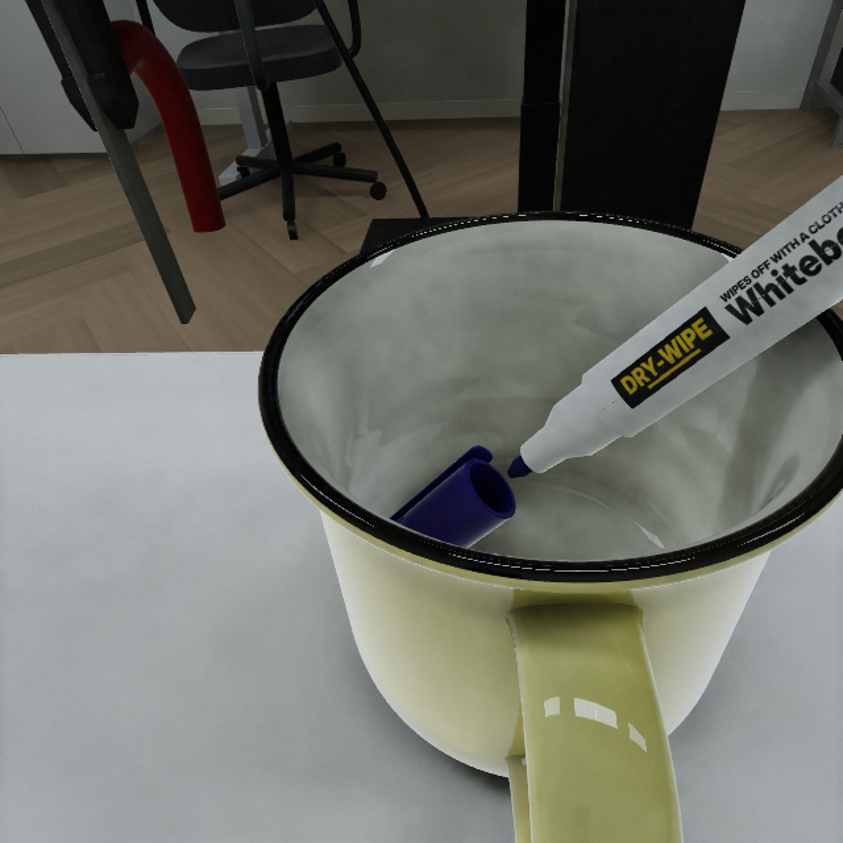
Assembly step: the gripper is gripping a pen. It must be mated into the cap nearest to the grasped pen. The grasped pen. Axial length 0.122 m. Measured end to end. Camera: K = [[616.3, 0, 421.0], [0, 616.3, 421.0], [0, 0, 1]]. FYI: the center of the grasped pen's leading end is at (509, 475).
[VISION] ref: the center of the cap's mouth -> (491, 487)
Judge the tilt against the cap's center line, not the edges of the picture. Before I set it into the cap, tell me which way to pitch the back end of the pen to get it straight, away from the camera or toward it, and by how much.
Away from the camera by 6°
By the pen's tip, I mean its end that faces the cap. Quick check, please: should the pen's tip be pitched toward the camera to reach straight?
Yes
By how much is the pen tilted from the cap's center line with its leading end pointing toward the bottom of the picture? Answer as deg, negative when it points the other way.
-2
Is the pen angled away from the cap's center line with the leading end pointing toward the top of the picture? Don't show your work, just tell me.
yes
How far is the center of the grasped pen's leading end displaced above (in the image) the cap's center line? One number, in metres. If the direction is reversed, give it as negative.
-0.0002
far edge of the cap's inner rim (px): (502, 478)
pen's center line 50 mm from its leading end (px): (706, 334)
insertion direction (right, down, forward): [-0.63, 0.58, 0.52]
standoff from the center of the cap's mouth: 0.0054 m
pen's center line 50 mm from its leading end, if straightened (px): (706, 324)
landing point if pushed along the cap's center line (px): (492, 488)
